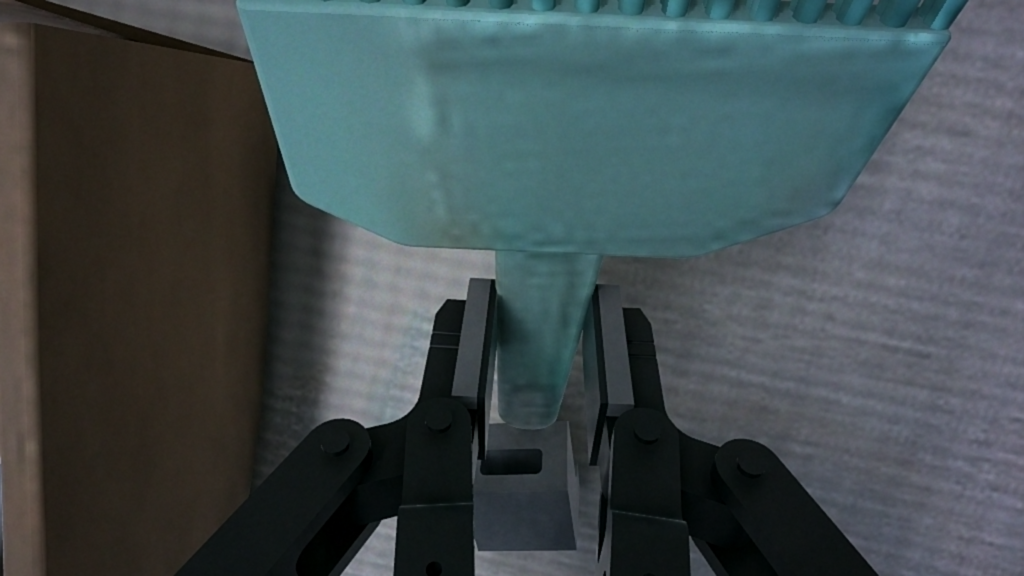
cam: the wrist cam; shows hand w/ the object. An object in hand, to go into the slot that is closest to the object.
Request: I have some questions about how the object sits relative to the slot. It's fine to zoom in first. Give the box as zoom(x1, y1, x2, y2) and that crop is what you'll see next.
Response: zoom(320, 210, 660, 550)
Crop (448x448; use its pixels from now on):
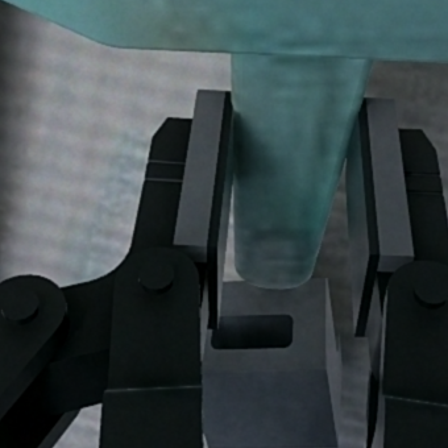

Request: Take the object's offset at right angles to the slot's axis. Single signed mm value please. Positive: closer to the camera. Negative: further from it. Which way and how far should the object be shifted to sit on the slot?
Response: -4.0

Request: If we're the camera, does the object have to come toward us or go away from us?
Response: away from us

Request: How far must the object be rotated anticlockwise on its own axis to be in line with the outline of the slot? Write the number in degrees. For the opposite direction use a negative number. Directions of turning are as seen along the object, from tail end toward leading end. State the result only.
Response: -0.5

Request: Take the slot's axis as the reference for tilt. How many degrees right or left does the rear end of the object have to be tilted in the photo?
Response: 8.2° left.

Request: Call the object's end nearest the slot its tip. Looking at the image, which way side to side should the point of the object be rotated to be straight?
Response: Right

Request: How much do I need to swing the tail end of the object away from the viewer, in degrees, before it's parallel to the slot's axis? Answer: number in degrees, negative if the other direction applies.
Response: 13.5

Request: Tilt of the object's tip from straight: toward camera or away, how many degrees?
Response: Away, 13.5°
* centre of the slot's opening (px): (252, 331)
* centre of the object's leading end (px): (273, 273)
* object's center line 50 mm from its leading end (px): (289, 144)
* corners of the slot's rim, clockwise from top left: (214, 316), (293, 314), (292, 347), (209, 349)
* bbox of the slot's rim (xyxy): [209, 314, 293, 349]
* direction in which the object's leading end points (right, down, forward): [-0.04, 0.64, 0.77]
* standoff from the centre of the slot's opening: 24.4 mm
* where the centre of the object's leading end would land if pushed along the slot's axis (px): (284, 338)
